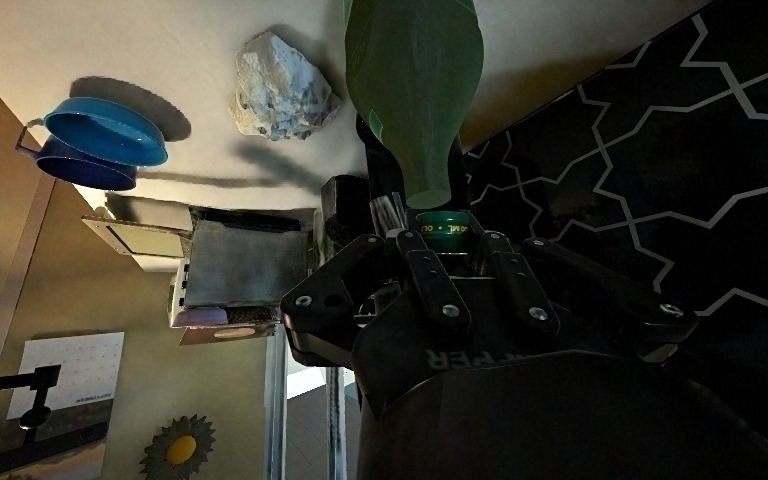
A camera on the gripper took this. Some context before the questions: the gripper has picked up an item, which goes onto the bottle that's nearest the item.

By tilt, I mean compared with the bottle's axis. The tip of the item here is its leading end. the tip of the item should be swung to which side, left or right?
left
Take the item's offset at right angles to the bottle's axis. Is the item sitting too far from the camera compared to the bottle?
Yes
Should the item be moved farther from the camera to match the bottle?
No
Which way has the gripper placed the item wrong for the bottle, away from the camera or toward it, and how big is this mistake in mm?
Away from the camera, 14.1 mm.
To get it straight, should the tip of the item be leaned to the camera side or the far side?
Lean it 10° to the far side.
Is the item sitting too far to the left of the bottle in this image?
No
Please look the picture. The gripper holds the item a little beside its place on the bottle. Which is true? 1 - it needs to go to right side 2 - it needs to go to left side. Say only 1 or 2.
2
